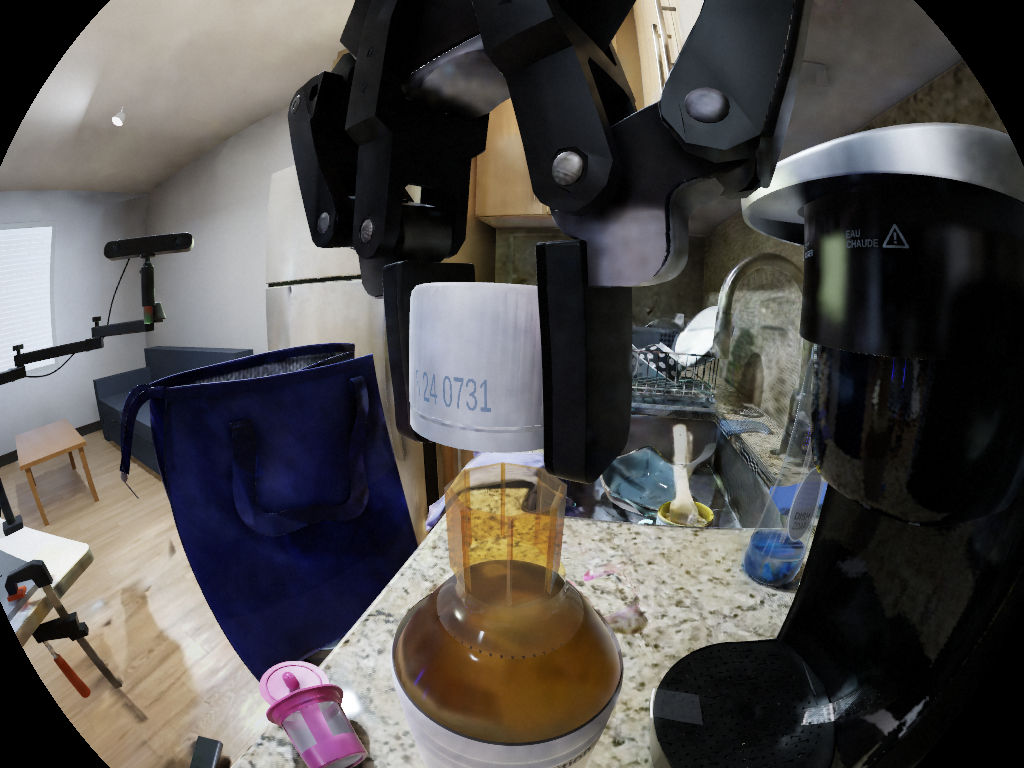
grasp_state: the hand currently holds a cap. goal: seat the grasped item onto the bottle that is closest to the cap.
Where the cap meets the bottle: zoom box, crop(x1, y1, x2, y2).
crop(290, 240, 670, 620)
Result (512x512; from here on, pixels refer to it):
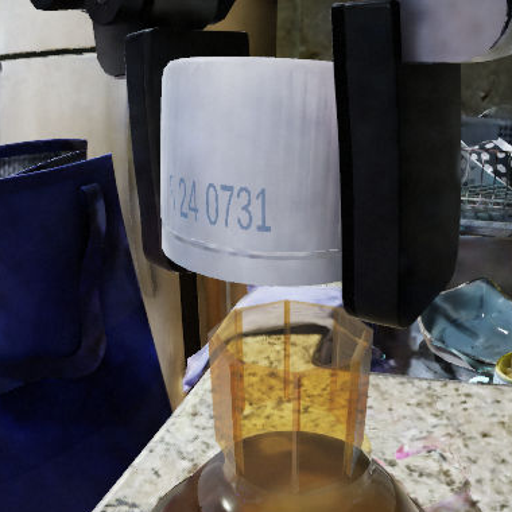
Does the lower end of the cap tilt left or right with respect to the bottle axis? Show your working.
Lower end at (273, 245)
20 mm back along its center line: (279, 99)
If it were straight, that would be at (274, 99)
The difference has a component of 5.2 px right
At about 7.64 px/mm, that's 5.2 / 7.64 = 0.7 mm
Its upper end leans asin(0.7 / 20) = 2° that way, so its lower end points left
=> Left
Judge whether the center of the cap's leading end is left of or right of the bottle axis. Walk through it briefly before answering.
Lower end at (273, 245), bottle at (291, 332)
Gap along the axis ≈ 15.5 mm
Pushed straight on, it lands at (272, 343)
Its miss has a component of 18.5 px left
Scale that way ≈ 6.59 px/mm
Offset = 18.5 / 6.59 = 2.8 mm
=> Left
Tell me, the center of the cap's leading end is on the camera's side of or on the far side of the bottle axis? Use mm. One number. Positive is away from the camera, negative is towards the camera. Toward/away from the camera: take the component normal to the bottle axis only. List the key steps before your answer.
Lower end at (273, 245), bottle at (291, 332)
Gap along the axis ≈ 15.5 mm
Pushed straight on, it lands at (272, 343)
Its miss has a component of 11.3 px towards the camera
Scale that way ≈ 3.14 px/mm
Offset = 11.3 / 3.14 = 3.6 mm
=> -3.6
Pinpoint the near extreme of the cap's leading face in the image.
(270, 287)
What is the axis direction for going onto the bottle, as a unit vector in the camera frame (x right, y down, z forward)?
[-0.02, 0.97, 0.22]
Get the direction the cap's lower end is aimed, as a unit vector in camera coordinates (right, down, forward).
[-0.05, 0.98, 0.20]
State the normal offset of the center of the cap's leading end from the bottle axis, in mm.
4.6
